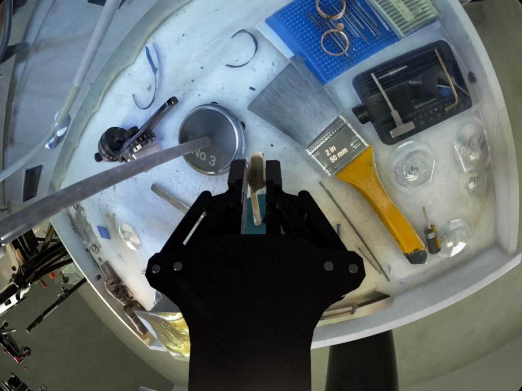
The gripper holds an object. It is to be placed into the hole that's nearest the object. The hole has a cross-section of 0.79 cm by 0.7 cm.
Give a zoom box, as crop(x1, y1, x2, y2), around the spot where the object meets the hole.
crop(180, 160, 280, 260)
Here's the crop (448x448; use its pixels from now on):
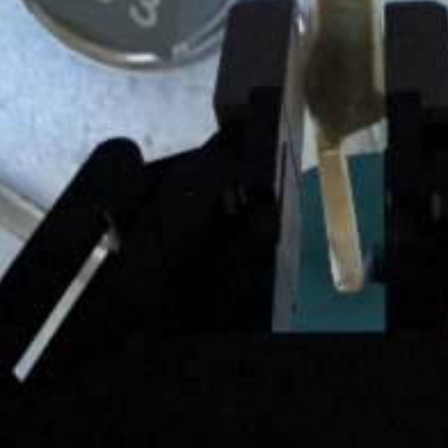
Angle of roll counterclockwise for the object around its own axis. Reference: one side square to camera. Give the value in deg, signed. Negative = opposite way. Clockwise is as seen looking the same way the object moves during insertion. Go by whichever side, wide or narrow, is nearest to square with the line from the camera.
-6.2
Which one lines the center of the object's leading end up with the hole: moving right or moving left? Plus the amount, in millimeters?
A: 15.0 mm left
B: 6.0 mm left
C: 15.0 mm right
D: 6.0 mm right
D
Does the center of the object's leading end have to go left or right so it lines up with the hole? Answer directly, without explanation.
Right
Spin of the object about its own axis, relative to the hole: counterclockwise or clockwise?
Counterclockwise
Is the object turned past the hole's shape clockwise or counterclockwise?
counterclockwise
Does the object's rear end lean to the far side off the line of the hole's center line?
Yes
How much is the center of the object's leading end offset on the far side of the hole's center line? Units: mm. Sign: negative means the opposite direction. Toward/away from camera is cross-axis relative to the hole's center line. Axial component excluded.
-3.6
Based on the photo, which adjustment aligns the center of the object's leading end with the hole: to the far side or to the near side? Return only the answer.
Far side
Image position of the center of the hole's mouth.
(384, 264)
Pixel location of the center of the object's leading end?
(349, 280)
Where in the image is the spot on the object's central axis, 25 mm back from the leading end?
(336, 187)
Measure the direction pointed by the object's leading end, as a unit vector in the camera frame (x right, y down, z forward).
[0.07, 0.66, 0.75]
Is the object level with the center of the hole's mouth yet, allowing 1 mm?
Yes
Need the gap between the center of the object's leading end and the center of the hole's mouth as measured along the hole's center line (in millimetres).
0.4 mm
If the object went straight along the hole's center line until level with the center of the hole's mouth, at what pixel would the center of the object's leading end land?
(349, 281)
